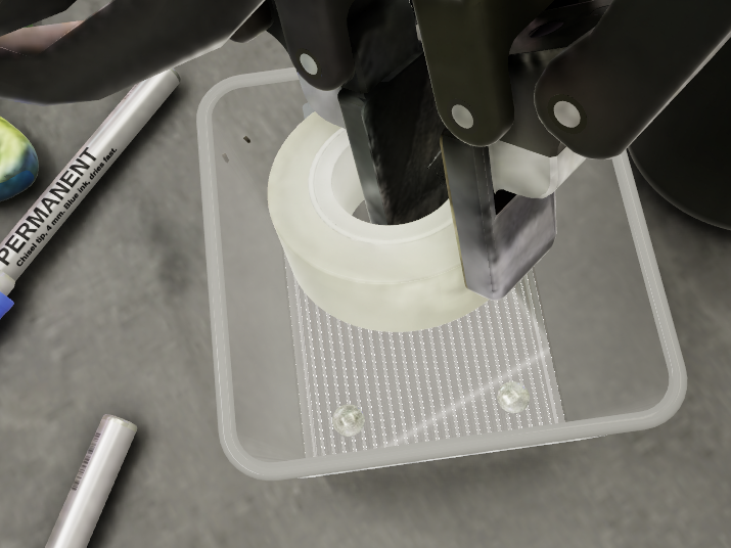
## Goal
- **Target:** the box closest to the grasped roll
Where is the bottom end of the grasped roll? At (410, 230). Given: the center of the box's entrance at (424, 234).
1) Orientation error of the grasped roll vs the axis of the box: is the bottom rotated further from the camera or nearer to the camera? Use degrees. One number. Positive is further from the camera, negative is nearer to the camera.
-12
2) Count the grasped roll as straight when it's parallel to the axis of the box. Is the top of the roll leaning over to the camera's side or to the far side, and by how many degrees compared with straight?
To the far side, 12 degrees.
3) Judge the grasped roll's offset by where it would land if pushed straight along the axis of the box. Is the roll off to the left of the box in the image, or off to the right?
It's off to the left.
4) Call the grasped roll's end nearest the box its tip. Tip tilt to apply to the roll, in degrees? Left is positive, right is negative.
+7°
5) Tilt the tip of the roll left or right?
Left
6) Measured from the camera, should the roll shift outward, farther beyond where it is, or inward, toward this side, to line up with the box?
Outward
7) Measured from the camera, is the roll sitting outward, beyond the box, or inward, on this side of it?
Inward
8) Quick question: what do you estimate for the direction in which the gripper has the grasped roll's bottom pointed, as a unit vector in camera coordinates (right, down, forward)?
[0.16, 0.53, 0.83]
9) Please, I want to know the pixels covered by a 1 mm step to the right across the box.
4.4
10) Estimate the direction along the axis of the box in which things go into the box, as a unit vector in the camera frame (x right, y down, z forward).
[0.05, 0.34, 0.94]
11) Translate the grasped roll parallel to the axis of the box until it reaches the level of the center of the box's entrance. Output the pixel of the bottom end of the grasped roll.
(409, 246)
